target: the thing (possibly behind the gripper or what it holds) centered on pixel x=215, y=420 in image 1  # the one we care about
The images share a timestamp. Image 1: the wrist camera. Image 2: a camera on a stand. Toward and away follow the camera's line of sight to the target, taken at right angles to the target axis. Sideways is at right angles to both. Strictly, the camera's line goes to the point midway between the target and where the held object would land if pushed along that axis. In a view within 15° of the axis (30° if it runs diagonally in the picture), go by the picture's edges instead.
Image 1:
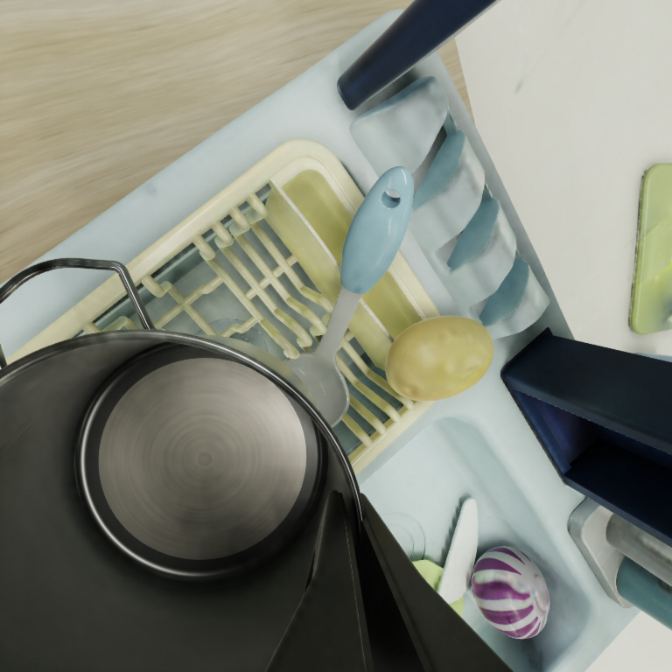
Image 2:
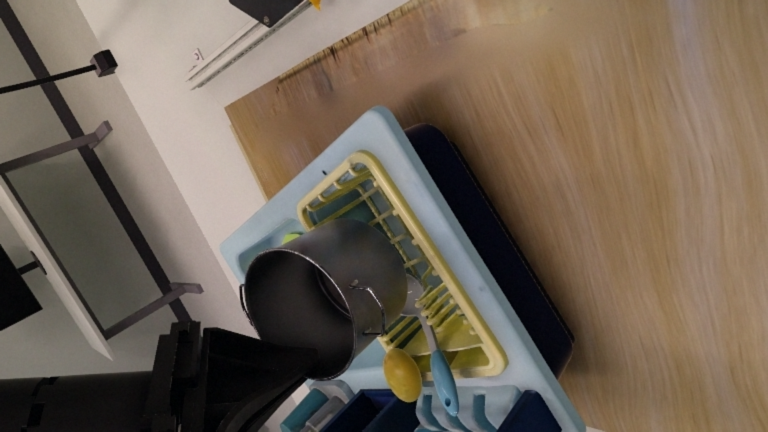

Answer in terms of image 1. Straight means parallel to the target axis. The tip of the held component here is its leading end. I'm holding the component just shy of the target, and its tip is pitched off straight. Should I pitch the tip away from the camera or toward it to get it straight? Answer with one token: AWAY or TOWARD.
TOWARD
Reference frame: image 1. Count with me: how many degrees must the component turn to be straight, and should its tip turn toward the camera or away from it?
11 degrees, toward the camera.
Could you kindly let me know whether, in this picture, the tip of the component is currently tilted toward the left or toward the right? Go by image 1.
The tip is tilted toward the right.
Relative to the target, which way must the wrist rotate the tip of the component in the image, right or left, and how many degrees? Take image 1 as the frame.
Left, 12 degrees
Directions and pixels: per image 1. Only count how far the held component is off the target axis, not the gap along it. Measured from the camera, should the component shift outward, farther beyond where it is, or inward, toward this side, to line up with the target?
Inward
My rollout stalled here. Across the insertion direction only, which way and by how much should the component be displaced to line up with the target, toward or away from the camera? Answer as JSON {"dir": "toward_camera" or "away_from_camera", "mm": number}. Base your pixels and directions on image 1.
{"dir": "toward_camera", "mm": 8}
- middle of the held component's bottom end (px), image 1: (205, 458)
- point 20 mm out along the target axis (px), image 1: (218, 441)
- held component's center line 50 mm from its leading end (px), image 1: (168, 515)
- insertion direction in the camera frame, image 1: [-0.32, -0.19, 0.93]
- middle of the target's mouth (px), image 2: (380, 271)
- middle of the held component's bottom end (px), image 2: (358, 272)
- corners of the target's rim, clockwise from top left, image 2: (297, 212), (361, 157), (484, 345), (394, 359)
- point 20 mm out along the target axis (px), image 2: (362, 284)
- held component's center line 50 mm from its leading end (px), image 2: (317, 301)
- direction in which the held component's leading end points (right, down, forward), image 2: [0.52, -0.30, 0.80]
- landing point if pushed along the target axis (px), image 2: (371, 262)
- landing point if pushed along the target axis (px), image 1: (203, 441)
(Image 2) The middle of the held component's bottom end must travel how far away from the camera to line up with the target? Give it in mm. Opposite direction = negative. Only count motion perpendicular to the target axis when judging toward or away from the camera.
-2
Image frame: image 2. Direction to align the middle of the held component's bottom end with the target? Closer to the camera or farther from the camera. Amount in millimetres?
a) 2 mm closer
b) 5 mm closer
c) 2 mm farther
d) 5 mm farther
a
